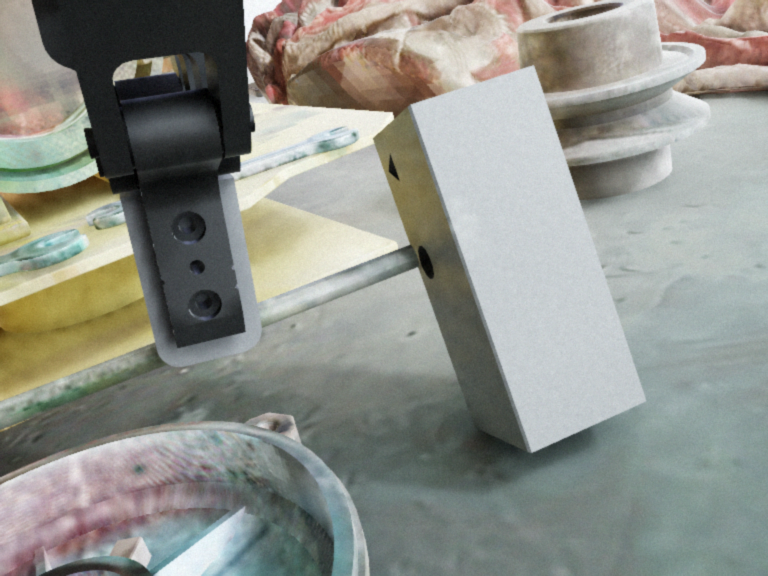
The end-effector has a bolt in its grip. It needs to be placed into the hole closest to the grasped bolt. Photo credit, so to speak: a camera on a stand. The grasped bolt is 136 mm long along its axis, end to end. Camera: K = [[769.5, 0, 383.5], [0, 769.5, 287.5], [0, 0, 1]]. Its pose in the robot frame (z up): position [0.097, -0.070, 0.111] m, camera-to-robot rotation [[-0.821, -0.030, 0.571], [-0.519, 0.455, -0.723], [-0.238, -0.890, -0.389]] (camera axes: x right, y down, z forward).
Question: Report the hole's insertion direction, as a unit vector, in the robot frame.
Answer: [-0.61, -0.79, 0.00]
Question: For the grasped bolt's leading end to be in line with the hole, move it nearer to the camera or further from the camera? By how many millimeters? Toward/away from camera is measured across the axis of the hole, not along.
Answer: nearer, 2 mm
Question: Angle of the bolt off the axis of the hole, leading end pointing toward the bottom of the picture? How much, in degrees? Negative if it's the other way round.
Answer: -0.8
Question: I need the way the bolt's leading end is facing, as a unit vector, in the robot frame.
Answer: [-0.61, -0.79, 0.02]
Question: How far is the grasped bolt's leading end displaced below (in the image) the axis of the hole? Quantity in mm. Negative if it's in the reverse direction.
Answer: -2
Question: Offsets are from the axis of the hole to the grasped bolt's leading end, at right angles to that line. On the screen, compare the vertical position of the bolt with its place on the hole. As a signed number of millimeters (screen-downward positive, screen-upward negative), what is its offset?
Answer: -2 mm
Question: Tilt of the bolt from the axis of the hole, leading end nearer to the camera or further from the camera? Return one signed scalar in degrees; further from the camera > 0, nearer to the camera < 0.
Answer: -0.7
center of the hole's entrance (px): (425, 262)
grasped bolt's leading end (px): (413, 255)
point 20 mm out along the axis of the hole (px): (347, 291)
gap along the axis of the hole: 2 mm
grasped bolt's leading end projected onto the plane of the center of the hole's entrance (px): (420, 253)
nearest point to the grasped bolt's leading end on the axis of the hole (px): (419, 265)
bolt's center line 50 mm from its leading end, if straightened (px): (210, 330)
